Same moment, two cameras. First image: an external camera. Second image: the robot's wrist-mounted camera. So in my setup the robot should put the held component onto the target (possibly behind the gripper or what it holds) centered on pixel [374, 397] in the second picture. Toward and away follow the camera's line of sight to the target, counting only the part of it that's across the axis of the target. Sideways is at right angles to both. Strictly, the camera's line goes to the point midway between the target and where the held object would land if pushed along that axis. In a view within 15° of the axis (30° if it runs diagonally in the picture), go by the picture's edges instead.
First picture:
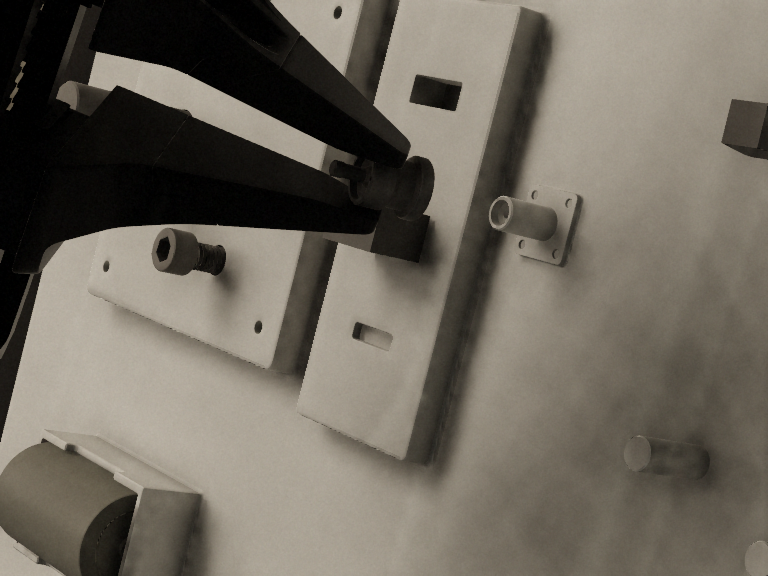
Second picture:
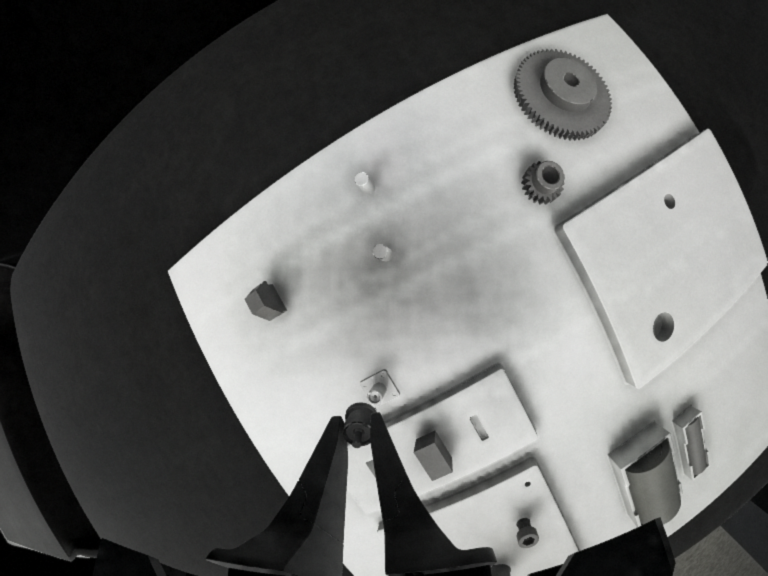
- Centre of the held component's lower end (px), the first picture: [419, 190]
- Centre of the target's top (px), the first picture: [499, 212]
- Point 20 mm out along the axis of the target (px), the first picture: [436, 196]
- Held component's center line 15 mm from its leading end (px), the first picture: [360, 174]
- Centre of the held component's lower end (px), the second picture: [361, 415]
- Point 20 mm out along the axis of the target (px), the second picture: [366, 411]
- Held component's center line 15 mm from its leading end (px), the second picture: [358, 434]
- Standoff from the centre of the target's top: 0.0256 m
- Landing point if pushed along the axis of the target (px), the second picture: [372, 397]
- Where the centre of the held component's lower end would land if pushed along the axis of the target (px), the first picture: [502, 211]
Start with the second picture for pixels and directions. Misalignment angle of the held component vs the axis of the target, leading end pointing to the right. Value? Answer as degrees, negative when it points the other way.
-12
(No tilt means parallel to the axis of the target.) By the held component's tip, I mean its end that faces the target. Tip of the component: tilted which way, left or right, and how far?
12° to the left
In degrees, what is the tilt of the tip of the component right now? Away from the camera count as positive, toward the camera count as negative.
-7°
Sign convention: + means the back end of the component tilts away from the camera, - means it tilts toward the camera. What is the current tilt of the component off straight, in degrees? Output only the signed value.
+7
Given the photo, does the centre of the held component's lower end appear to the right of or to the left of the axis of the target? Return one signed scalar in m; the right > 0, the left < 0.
-0.0008
